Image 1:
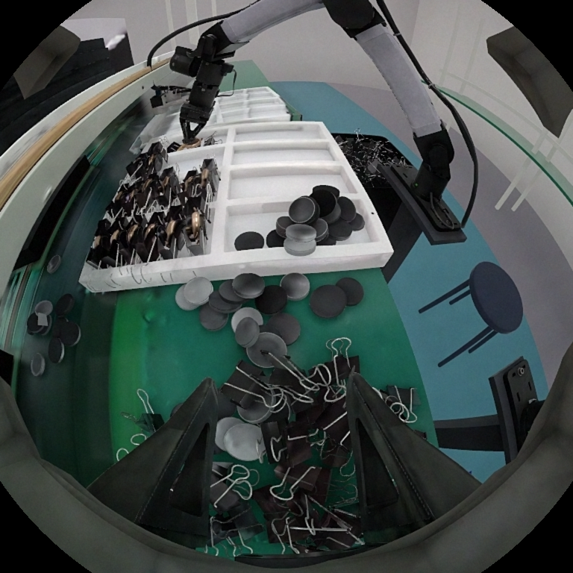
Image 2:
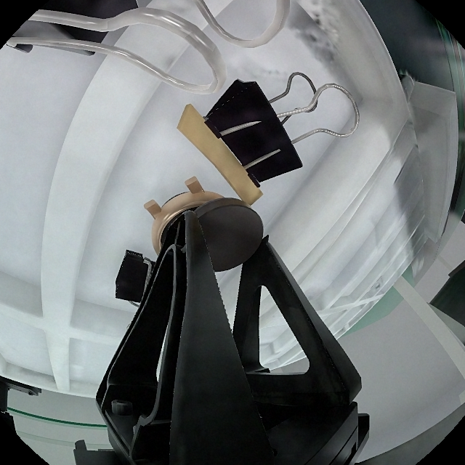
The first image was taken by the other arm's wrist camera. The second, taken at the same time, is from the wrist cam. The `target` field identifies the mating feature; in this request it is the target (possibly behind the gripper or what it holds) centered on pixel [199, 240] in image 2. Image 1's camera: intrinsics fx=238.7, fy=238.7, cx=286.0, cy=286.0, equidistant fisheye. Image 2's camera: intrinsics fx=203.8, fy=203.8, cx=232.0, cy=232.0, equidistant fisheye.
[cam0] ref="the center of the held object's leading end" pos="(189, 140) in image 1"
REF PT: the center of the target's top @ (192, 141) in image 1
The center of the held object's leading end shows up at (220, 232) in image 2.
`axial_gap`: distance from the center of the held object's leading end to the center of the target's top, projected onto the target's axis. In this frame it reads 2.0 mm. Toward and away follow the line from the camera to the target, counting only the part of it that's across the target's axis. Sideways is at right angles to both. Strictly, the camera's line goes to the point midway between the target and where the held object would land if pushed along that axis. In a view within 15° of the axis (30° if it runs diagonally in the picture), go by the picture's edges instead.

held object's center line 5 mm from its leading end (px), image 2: (224, 239)
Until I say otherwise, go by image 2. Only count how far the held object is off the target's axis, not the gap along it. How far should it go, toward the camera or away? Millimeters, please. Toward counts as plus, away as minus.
-1.0 mm
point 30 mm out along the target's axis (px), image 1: (189, 131)
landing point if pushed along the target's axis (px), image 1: (189, 141)
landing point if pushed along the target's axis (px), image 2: (219, 230)
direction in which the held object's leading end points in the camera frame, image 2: [-0.35, -0.58, 0.74]
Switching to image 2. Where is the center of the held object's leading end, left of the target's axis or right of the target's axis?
right
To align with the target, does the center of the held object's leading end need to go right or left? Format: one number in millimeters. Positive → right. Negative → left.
-9.7
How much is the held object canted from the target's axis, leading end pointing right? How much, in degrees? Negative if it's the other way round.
-0.2
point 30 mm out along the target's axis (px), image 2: (220, 295)
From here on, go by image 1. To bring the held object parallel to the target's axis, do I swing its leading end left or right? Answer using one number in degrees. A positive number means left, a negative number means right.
0.0
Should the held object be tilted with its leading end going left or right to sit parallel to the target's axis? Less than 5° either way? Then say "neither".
neither
